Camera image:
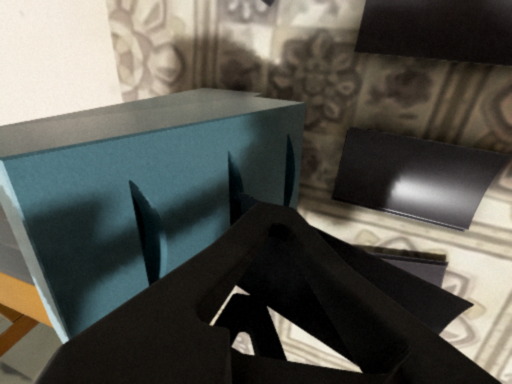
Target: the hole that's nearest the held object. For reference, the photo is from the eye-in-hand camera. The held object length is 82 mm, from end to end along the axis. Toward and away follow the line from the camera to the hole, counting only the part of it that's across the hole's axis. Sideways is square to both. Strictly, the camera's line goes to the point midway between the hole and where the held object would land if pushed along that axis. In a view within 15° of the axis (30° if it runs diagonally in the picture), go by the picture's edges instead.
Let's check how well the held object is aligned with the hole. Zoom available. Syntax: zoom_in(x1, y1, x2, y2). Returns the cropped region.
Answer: zoom_in(60, 90, 330, 360)
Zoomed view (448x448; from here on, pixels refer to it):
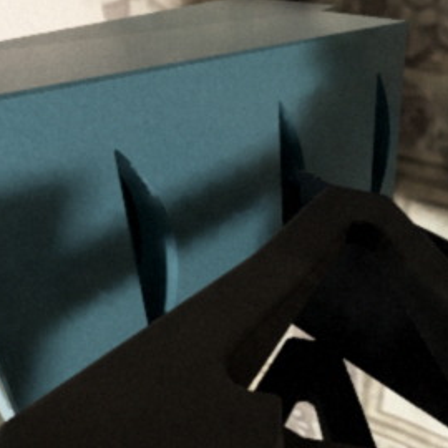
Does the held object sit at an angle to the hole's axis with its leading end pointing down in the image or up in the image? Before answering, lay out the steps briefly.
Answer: Leading end at [293, 242]
30 mm back along its center line: [390, 297]
If it were straight, that would be at [384, 290]
The difference has a component of 5.1 px down in the image
At about 4.25 px/mm, that's 5.1 / 4.25 = 1.2 mm
Its rear end leans asin(1.2 / 30) = 2° that way, so its leading end points up in the image
So: up
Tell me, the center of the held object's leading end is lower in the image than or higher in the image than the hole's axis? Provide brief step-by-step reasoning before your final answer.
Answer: Leading end at [293, 242], hole at [294, 190]
Gap along the axis ≈ 5.6 mm
Pushed straight in, it lands at [278, 234]
Its miss has a component of 46.6 px down in the image
Scale that way ≈ 3.62 px/mm
Offset = 46.6 / 3.62 = 12.9 mm
So: lower
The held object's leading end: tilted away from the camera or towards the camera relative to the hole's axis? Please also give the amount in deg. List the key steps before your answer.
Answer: If it were straight, the held object would be seen about 54° from end-on
It's seen about 65° from end-on
Its rear end leans 65 - 54 = 11° away from the camera, so its leading end points towards the camera
So: towards, 11°
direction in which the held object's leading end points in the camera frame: [-0.82, -0.39, 0.42]
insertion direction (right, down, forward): [-0.75, -0.29, 0.59]
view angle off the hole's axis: 51°
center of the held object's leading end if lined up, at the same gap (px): [308, 196]
